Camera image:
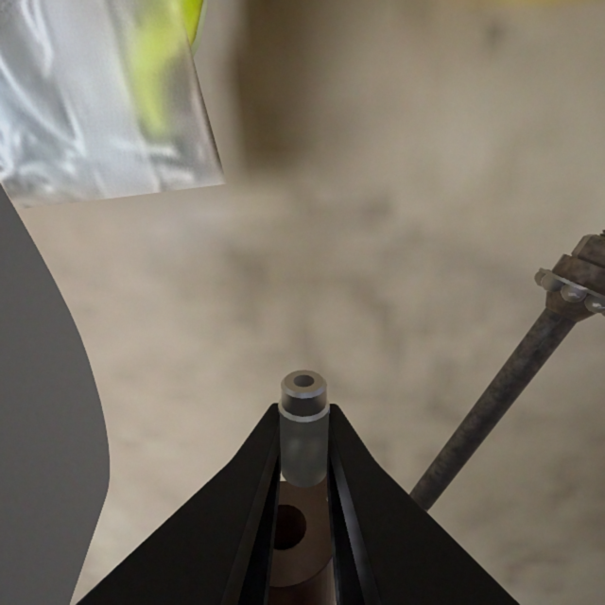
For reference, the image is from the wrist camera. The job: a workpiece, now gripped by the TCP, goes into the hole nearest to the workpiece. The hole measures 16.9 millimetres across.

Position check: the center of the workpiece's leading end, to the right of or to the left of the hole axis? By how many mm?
7.6 mm right
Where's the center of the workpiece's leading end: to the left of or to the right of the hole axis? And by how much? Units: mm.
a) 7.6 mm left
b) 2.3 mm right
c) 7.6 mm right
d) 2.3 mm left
c
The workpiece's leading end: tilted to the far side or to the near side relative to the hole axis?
Far side
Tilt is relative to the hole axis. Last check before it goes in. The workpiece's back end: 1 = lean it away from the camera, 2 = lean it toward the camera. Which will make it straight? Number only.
1
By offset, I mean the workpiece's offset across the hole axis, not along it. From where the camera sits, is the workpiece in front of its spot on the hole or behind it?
in front
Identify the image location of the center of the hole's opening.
(282, 525)
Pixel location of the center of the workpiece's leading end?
(304, 471)
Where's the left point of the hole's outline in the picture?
(258, 526)
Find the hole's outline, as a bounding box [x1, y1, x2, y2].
[259, 504, 306, 549]
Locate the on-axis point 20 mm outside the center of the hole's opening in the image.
(281, 482)
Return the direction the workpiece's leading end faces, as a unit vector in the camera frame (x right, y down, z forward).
[0.00, 0.93, 0.36]
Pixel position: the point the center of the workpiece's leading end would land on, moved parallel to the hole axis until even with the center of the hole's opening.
(304, 536)
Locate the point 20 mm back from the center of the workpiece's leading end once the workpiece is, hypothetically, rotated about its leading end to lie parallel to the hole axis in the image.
(303, 419)
